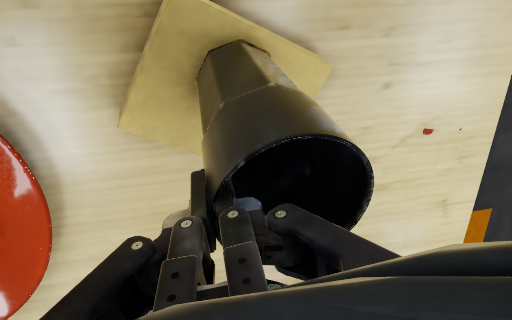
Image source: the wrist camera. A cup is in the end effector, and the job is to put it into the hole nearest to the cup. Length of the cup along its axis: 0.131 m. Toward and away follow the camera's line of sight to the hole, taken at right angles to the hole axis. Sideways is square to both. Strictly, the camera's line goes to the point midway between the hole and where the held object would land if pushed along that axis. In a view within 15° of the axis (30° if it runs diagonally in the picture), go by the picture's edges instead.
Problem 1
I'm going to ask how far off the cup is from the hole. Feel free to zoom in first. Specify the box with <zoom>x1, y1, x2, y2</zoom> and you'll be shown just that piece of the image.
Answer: <zoom>80, 0, 370, 290</zoom>
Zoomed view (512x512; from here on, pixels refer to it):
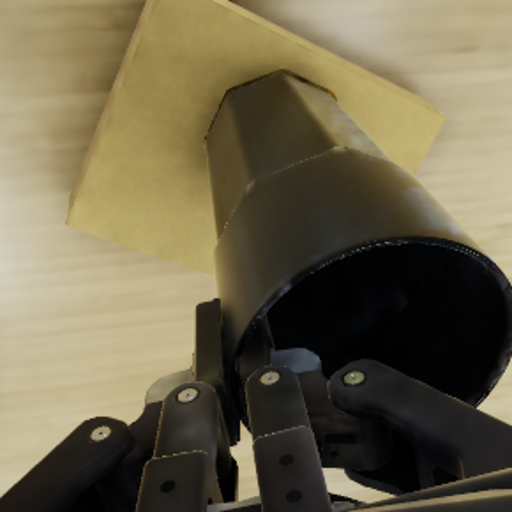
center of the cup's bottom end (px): (274, 139)
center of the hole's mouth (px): (278, 144)
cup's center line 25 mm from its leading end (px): (288, 169)
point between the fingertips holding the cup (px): (236, 328)
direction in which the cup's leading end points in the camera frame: [-0.24, -0.58, 0.78]
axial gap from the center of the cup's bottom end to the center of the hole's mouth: 4.3 mm
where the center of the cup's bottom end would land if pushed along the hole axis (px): (272, 136)
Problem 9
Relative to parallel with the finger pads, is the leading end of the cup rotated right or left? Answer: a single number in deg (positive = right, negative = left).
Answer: -6
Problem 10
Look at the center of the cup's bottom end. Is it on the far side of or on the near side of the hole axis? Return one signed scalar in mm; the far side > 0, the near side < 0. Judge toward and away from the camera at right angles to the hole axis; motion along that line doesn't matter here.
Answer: -4.0
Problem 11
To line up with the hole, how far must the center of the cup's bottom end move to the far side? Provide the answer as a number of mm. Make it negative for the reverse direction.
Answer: +4.0
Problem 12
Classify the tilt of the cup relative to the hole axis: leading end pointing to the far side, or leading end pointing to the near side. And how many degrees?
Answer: near side, 8°
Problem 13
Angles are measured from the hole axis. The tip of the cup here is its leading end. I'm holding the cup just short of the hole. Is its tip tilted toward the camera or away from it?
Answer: Toward the camera.
